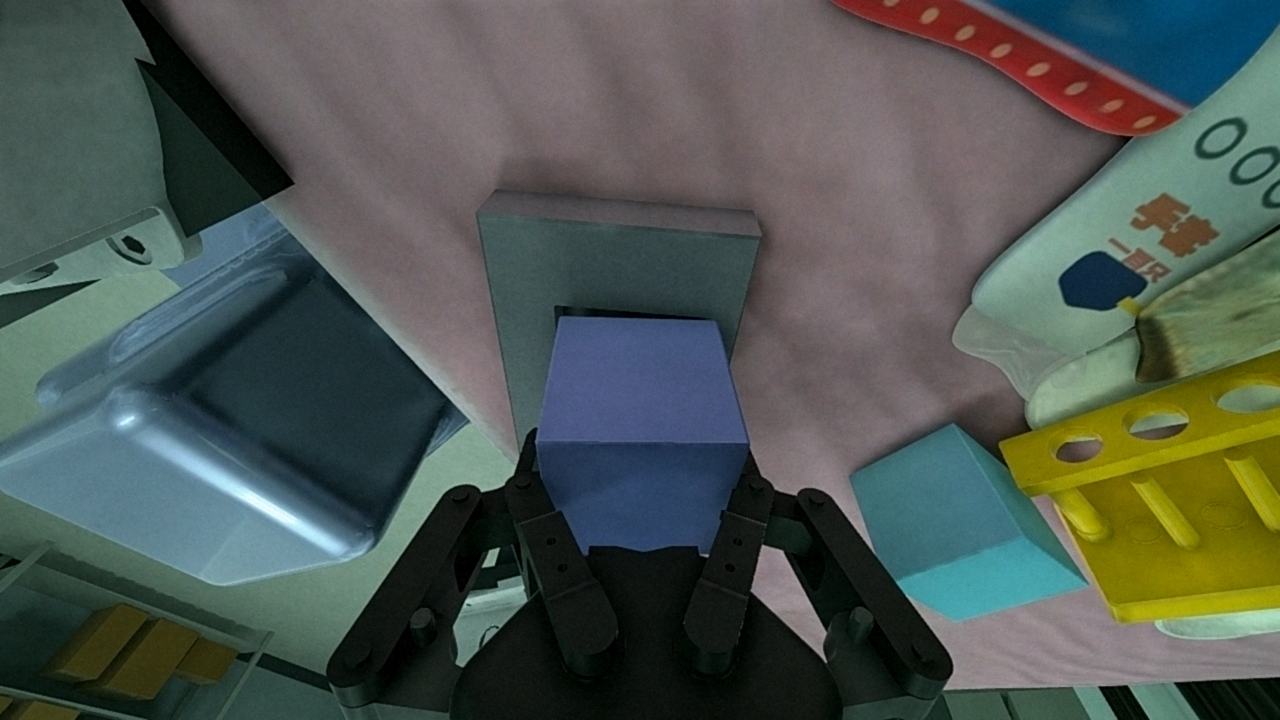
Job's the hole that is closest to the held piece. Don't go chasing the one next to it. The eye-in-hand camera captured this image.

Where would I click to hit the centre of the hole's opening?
x=629, y=374
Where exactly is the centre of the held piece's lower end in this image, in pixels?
x=635, y=379
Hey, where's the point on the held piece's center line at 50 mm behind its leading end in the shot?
x=637, y=467
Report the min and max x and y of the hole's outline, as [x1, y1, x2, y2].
[553, 304, 712, 430]
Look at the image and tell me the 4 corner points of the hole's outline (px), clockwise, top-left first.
x=553, y=304, x=712, y=318, x=689, y=430, x=562, y=419
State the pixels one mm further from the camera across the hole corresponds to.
1.5
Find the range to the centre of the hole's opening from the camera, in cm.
21.5 cm
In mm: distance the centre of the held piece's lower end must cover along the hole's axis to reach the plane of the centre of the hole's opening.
3.5 mm
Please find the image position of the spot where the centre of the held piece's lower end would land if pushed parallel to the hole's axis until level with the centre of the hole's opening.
x=635, y=374
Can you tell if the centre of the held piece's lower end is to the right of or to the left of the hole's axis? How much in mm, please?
right, 3.2 mm
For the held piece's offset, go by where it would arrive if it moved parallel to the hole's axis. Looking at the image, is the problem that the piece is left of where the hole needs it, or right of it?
It's right of it.
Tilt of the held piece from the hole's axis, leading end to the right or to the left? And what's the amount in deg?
left, 4.9 degrees
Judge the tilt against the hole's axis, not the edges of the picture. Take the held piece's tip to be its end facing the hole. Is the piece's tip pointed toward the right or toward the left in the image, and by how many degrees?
Toward the left, 4.9°
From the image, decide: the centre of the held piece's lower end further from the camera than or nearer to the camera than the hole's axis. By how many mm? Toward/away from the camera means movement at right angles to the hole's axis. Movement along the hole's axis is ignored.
nearer, 0.4 mm
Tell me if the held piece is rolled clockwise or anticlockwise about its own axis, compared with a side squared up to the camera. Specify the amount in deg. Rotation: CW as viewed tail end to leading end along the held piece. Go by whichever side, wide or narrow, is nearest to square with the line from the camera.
clockwise, 3.7 degrees
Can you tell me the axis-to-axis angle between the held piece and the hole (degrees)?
5.0 degrees
